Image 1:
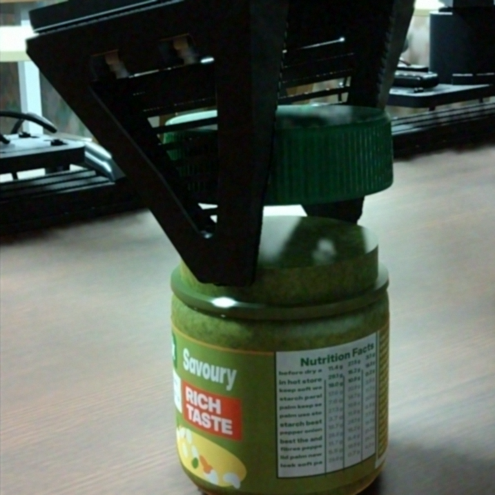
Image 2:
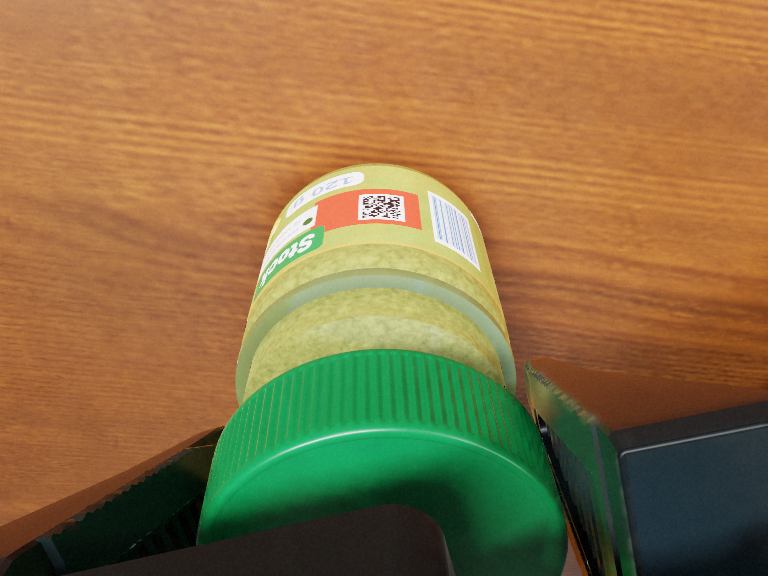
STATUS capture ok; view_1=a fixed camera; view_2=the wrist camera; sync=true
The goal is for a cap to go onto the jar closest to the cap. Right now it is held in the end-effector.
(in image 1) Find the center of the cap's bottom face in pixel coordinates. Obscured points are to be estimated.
(279, 185)
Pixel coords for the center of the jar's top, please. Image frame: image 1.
(279, 238)
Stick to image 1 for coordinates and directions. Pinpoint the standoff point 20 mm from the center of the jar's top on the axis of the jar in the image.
(278, 172)
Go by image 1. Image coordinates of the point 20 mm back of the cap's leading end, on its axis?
(277, 117)
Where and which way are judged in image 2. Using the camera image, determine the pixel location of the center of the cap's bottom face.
(380, 482)
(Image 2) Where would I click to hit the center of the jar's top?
(376, 426)
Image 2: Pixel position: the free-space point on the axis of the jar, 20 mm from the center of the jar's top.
(377, 499)
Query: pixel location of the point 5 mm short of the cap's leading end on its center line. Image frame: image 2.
(381, 502)
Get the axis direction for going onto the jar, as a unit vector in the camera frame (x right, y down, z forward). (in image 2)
[-0.02, -0.54, 0.84]
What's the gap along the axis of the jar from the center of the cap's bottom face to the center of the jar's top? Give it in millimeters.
15.9 mm
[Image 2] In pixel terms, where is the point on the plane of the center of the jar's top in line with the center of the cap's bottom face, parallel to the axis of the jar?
(379, 426)
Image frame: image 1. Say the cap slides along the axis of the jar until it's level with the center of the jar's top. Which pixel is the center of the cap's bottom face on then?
(280, 238)
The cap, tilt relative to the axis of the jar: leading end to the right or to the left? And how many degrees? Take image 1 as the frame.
Right, 1°
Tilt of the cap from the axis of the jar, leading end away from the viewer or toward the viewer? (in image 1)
Toward
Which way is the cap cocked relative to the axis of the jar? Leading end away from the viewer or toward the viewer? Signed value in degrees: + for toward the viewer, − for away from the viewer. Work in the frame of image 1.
2
